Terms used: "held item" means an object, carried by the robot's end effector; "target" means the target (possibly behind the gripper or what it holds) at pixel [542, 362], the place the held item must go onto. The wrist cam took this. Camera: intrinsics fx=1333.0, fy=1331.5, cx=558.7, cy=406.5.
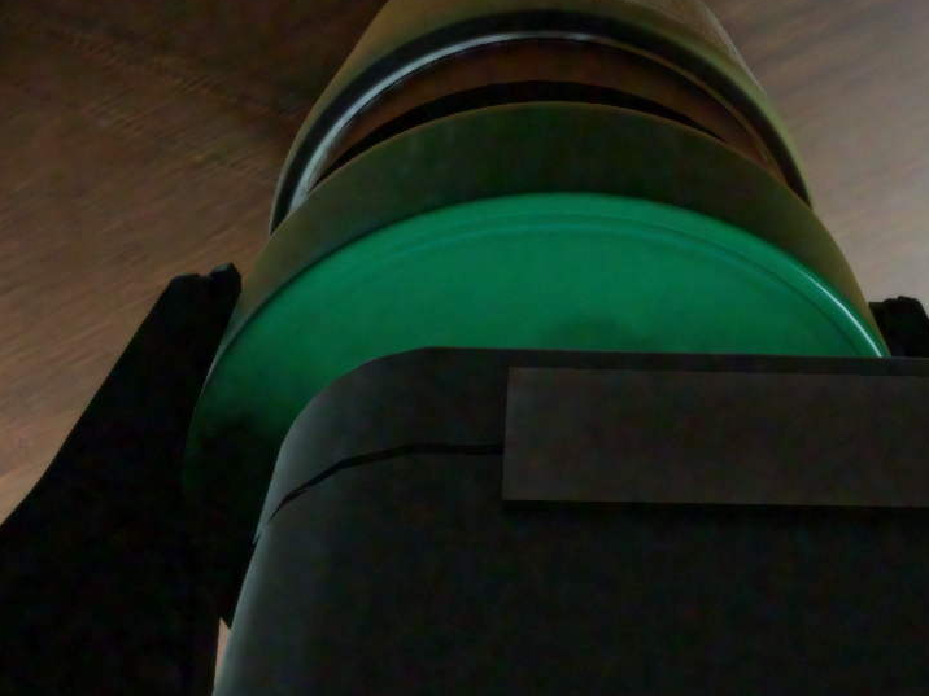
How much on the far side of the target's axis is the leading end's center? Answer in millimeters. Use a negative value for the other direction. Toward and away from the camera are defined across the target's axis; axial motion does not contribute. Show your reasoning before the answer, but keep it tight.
Leading end at (551, 407), target at (542, 362)
Gap along the axis ≈ 3.7 mm
Pushed straight on, it lands at (551, 391)
Its miss has a component of 29.4 px away from the camera
Scale that way ≈ 8.52 px/mm
Offset = 29.4 / 8.52 = 3.5 mm
So: 3.5
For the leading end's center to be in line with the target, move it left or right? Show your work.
Leading end at (551, 407), target at (542, 362)
Gap along the axis ≈ 3.7 mm
Pushed straight on, it lands at (551, 391)
Its miss has a component of 8.7 px right
Scale that way ≈ 9.52 px/mm
Offset = 8.7 / 9.52 = 0.9 mm
So: left
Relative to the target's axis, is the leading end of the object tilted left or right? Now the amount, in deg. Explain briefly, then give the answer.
Leading end at (551, 407)
10 mm back along its center line: (552, 465)
If it were straight, that would be at (551, 456)
The difference has a component of 1.8 px right
At about 10.34 px/mm, that's 1.8 / 10.34 = 0.2 mm
Its back end leans asin(0.2 / 10) = 1° that way, so its leading end points left
So: left, 1 degree
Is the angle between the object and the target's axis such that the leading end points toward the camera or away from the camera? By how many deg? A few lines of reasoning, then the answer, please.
If it were straight, the object would be seen about 28° from end-on
It's seen about 34° from end-on
Its back end leans 34 - 28 = 6° away from the camera, so its leading end points toward the camera
So: toward, 6 degrees
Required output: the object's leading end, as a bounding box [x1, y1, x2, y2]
[225, 102, 874, 640]
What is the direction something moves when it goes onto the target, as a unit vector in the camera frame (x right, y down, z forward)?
[0.00, -0.47, 0.88]
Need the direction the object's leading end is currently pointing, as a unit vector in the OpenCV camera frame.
[-0.02, -0.56, 0.83]
